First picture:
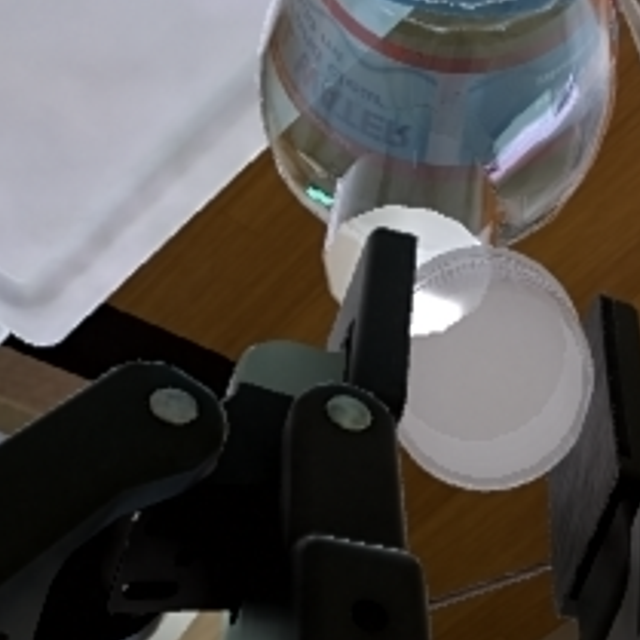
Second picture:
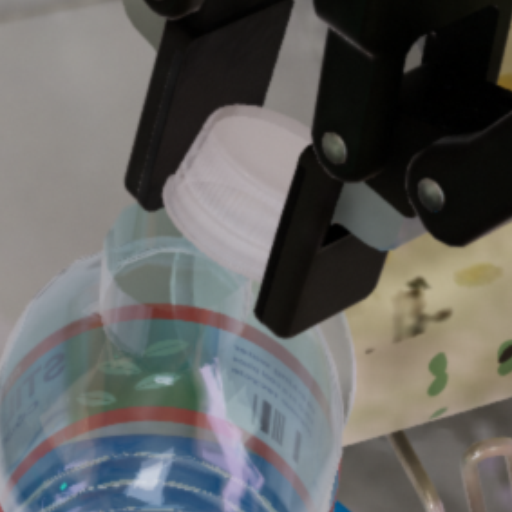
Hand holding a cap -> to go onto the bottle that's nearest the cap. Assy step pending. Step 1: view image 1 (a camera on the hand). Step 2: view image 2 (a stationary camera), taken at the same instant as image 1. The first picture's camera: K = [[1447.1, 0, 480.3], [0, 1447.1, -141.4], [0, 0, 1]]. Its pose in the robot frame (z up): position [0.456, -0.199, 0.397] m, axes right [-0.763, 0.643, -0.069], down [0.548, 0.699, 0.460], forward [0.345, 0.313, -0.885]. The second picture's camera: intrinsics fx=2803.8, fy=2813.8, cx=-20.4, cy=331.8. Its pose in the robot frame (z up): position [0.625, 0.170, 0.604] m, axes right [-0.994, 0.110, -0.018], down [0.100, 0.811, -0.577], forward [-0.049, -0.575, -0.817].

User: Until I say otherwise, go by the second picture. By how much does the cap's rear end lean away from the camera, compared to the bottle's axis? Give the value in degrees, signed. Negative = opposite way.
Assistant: 22.8

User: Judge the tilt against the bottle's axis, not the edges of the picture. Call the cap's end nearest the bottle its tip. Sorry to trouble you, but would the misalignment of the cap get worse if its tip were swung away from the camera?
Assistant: No
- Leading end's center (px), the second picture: x=243, y=229
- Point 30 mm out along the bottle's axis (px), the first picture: x=379, y=441
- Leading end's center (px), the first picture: x=478, y=351
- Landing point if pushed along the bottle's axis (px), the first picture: x=485, y=277
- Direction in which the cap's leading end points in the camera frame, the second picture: [-0.40, 0.75, 0.52]
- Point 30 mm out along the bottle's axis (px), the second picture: x=186, y=132
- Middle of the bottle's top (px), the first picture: x=406, y=272
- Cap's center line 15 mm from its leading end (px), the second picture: x=287, y=153
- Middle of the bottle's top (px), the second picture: x=178, y=250

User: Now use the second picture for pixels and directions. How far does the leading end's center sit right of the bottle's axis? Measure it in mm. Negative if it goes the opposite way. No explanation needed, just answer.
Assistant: 10.0

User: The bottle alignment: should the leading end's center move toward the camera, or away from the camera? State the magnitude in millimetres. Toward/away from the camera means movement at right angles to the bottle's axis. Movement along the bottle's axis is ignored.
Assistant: Away, 5.4 mm

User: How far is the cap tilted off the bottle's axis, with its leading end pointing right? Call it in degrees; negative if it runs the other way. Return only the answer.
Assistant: -22.5

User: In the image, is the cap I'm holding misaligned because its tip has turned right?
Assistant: No
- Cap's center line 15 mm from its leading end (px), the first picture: x=492, y=386
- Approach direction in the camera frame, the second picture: [0.02, 0.58, 0.82]
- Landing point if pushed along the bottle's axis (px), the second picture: x=238, y=282
